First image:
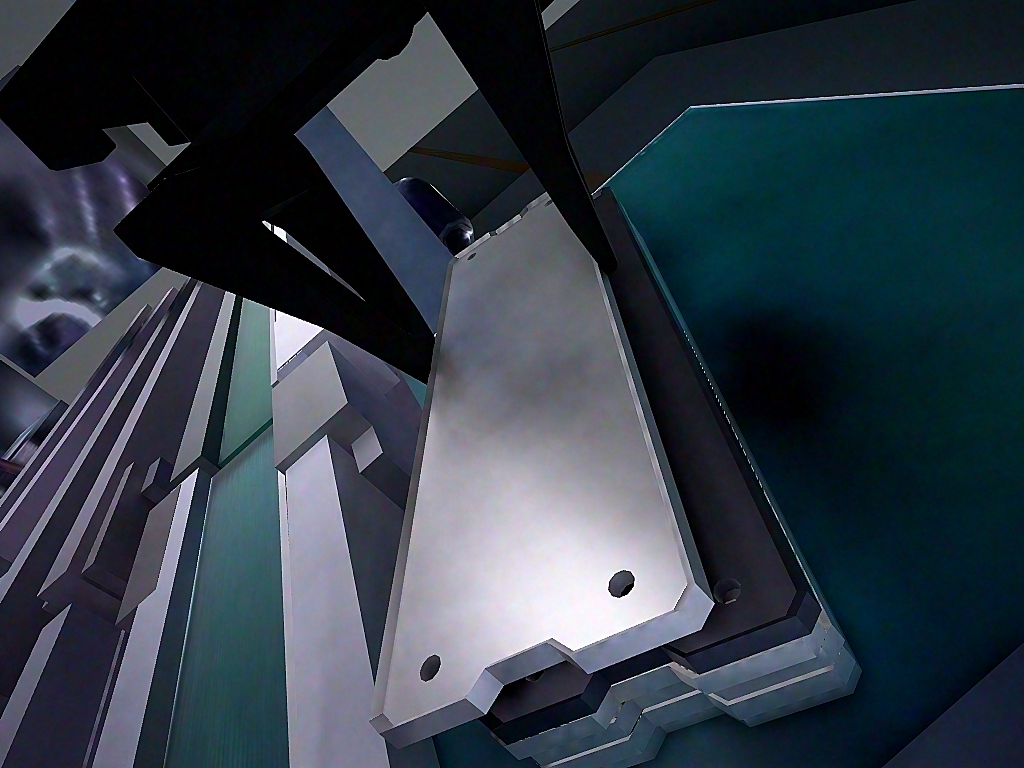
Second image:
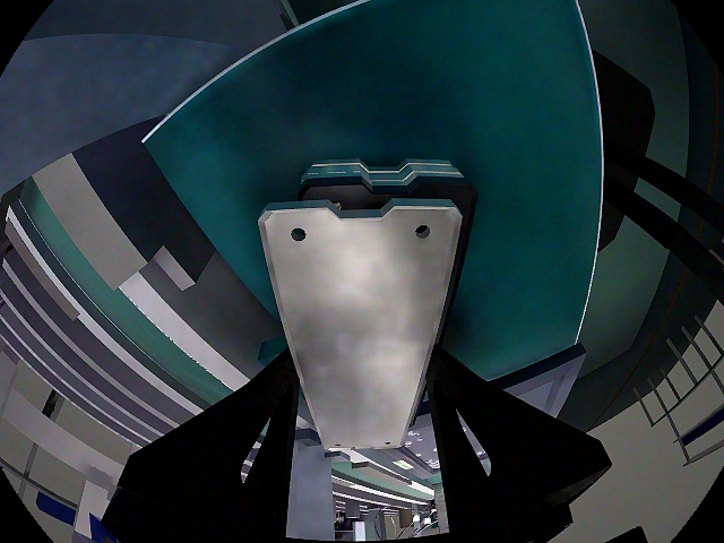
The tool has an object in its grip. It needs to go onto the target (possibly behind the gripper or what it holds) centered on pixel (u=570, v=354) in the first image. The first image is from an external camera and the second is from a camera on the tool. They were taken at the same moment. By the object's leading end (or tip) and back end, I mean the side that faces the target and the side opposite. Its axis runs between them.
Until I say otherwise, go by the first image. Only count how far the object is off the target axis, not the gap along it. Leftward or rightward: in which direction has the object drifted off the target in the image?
Leftward

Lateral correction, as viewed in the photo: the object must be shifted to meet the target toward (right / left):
Right

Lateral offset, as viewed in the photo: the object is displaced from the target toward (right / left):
Left
